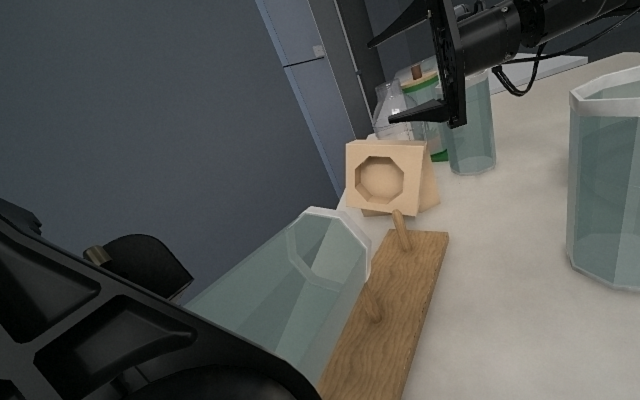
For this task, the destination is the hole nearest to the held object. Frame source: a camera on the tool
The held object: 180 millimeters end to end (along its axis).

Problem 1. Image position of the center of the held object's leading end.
(329, 247)
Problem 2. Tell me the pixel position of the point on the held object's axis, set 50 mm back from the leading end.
(300, 282)
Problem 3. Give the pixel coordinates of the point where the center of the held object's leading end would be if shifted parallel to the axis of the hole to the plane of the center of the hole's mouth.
(381, 183)
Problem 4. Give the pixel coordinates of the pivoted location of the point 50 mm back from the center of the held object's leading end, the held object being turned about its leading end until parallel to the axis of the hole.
(301, 281)
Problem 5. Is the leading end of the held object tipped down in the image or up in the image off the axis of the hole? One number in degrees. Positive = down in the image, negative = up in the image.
-1
